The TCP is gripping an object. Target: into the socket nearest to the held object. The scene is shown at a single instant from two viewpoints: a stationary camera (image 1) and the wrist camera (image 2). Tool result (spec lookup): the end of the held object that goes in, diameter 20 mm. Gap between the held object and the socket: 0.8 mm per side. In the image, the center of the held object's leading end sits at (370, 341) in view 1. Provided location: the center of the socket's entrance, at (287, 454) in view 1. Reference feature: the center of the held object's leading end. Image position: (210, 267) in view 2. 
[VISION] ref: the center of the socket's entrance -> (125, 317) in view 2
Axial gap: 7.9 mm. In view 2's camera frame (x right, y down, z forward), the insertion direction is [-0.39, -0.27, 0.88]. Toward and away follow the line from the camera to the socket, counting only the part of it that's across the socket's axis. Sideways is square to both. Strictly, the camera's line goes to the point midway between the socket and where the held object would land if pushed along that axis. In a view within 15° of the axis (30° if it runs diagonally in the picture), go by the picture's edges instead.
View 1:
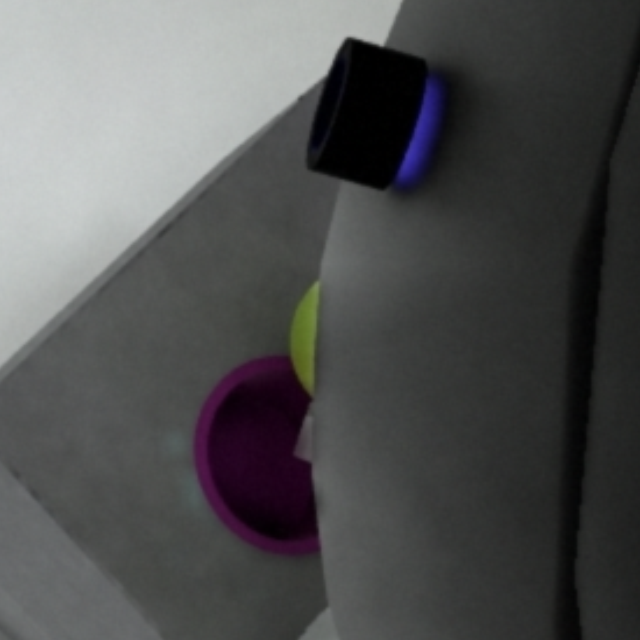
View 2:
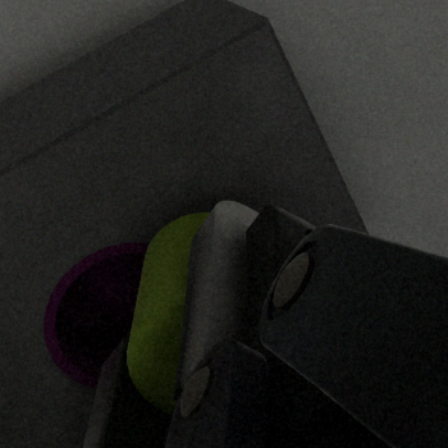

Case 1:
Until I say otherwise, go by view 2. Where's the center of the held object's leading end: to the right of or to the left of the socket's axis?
Right
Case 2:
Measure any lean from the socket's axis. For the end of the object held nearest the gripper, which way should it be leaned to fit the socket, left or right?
right
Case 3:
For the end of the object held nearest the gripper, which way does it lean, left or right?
left
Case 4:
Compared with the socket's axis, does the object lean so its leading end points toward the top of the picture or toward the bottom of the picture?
Up
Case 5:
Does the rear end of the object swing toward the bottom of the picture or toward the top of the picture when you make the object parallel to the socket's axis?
Up
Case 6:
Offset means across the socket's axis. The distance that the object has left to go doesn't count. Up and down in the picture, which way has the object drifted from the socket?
Up
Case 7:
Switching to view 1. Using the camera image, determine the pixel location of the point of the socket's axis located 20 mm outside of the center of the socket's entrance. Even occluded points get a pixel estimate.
(369, 422)
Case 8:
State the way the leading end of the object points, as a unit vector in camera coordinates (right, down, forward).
[-0.03, -0.08, 1.00]
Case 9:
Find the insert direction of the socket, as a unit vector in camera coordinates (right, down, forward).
[-0.33, 0.19, 0.93]
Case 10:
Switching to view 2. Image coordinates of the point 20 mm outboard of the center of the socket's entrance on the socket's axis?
(158, 376)
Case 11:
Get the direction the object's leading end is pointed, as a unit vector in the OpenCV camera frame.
[-0.02, -0.44, 0.90]
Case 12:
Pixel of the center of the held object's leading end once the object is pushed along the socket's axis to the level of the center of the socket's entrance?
(194, 248)
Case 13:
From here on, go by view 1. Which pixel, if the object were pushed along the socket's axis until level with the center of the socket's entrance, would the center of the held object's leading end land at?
(338, 356)
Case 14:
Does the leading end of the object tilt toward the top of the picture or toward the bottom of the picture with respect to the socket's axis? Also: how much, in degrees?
Up, 7°
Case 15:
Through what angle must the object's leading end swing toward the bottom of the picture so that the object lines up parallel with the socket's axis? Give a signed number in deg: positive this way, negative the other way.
7
